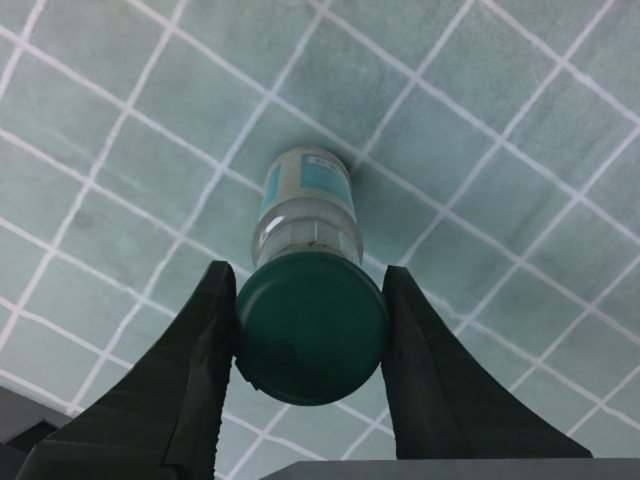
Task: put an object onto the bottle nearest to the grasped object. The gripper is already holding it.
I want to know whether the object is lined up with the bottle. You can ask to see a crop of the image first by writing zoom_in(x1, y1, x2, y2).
zoom_in(140, 210, 370, 440)
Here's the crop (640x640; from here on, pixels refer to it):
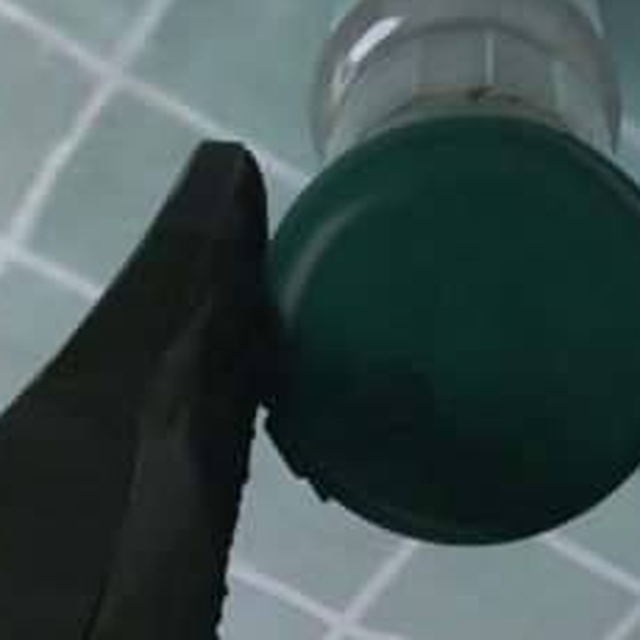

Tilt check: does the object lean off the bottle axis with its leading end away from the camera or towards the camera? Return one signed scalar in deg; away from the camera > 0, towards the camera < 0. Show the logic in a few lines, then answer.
Leading end at [466, 271]
20 mm back along its center line: [466, 335]
If it were straight, that would be at [466, 390]
The difference has a component of 50.4 px towards the camera
At about 10.2 px/mm, that's 50.4 / 10.2 = 4.9 mm
Its rear end leans asin(4.9 / 20) = 14° that way, so its leading end points away from the camera
So: 14

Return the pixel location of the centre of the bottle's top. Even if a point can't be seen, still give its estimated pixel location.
[469, 214]

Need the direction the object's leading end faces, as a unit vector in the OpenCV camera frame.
[-0.02, -0.15, 0.99]

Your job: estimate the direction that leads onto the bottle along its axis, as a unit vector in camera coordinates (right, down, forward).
[-0.02, -0.39, 0.92]

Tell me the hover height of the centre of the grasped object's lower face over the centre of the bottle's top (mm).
11.8

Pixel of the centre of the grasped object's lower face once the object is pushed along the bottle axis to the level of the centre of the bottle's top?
[467, 214]
